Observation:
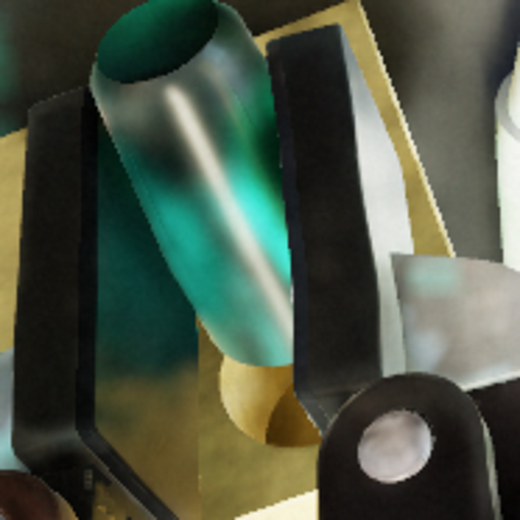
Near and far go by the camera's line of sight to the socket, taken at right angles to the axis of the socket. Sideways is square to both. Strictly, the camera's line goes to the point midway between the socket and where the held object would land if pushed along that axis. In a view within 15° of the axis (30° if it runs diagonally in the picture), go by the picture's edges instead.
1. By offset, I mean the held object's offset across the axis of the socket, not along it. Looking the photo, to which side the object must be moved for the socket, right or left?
Left
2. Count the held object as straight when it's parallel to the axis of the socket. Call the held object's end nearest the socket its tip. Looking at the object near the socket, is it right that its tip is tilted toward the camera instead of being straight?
Yes
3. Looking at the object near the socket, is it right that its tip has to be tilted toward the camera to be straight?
No
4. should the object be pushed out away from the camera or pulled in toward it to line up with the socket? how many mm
pulled in toward the camera, 1.6 mm
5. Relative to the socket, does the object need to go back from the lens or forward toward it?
Forward toward the lens, 1.6 mm.
